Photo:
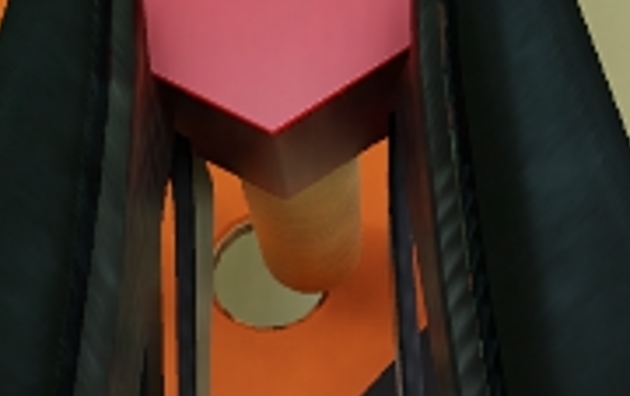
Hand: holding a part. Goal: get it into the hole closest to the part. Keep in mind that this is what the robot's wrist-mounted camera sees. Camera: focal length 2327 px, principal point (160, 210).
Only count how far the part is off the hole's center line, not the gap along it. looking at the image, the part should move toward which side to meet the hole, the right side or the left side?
the left side
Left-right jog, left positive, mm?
3.8 mm
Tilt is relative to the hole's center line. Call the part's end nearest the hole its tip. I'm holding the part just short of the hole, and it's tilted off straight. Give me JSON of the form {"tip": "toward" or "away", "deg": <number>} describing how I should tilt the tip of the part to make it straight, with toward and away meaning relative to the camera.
{"tip": "toward", "deg": 13}
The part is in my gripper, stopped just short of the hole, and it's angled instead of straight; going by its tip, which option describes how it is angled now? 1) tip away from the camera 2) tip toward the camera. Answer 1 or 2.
1
